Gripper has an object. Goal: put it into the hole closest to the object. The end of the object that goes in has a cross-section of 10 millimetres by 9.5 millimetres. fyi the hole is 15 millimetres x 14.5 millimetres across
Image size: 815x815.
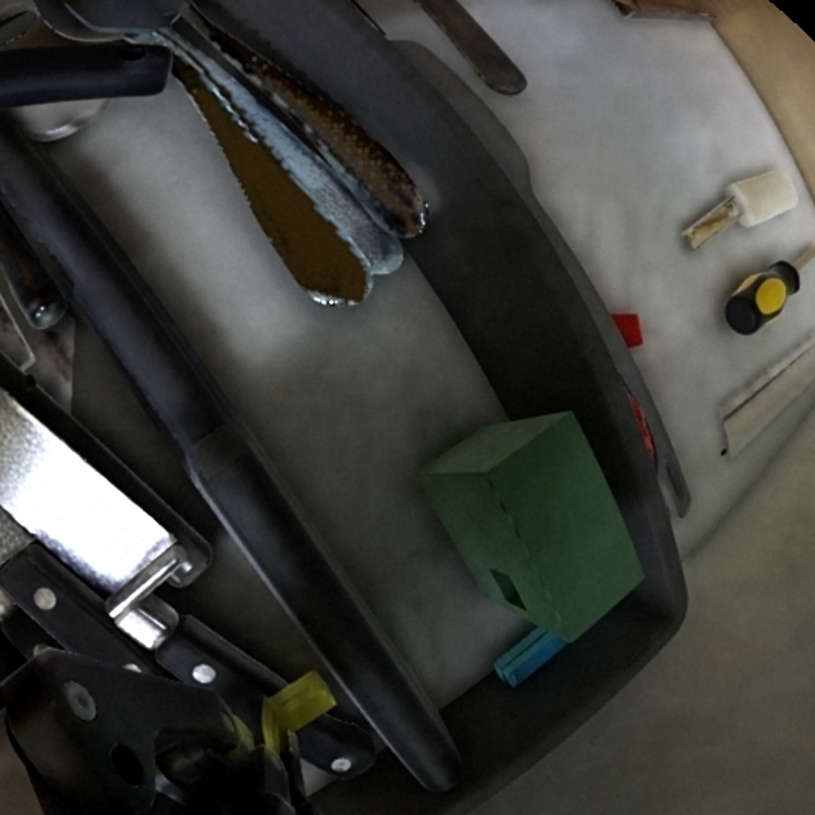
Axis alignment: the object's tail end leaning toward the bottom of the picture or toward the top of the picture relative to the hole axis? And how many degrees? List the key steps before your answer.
Leading end at (325,686)
10 mm back along its center line: (298,703)
If it were straight, that would be at (299,703)
The difference has a component of 0.4 px toward the top of the picture
At about 3.19 px/mm, that's 0.4 / 3.19 = 0.1 mm
Its tail end leans asin(0.1 / 10) = 1° that way, so its leading end points toward the bottom of the picture
Answer: Up, 1 deg

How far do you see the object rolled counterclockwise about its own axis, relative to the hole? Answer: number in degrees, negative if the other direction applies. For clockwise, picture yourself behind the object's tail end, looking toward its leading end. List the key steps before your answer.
Across its leading end, its midline runs from (320,675) to (331,697)
Matched to the hole, that would run from (323,680) to (328,692)
So it's rolled about 24° clockwise
Answer: -24

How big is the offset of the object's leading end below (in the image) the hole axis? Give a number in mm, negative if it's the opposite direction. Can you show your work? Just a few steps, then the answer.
Leading end at (325,686), hole at (507,589)
Gap along the axis ≈ 65.5 mm
Pushed straight in, it lands at (496,565)
Its miss has a component of 25.9 px toward the top of the picture
Scale that way ≈ 3.1 px/mm
Offset = 25.9 / 3.1 = 8.4 mm
Answer: -8.4

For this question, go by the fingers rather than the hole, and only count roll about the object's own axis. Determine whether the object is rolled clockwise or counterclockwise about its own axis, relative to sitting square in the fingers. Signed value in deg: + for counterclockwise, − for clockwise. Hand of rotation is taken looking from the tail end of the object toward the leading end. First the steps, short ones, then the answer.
Across its leading end, its midline runs from (320,675) to (331,697)
Square in the fingers, that would run from (323,679) to (328,693)
So it's rolled about 23° clockwise
Answer: -23

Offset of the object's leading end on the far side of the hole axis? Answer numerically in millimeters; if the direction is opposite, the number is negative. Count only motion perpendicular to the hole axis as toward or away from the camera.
-4.8

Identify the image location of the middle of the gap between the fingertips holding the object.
(253,730)

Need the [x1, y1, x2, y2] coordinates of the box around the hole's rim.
[488, 567, 528, 612]

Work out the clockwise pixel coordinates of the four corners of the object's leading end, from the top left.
(313,667), (326,683), (338,704), (324,689)

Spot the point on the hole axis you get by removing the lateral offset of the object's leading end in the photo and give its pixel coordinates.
(342,707)
